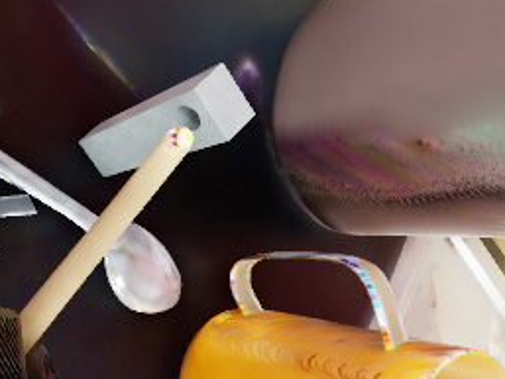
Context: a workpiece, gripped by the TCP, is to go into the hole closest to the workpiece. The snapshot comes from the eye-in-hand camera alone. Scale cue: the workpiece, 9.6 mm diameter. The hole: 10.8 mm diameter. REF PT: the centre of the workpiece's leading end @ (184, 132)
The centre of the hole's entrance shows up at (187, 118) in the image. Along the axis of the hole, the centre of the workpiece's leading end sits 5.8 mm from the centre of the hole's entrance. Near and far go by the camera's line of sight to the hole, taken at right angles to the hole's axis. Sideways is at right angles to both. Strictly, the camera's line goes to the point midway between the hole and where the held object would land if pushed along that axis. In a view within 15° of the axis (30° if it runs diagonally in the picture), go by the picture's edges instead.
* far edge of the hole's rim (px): (179, 125)
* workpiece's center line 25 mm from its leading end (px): (153, 172)
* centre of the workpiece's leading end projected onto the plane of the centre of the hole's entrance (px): (194, 123)
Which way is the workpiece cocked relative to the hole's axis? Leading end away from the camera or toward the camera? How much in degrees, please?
11° away
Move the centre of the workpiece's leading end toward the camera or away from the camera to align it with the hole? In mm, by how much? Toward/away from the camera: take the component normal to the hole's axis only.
0.5 mm away
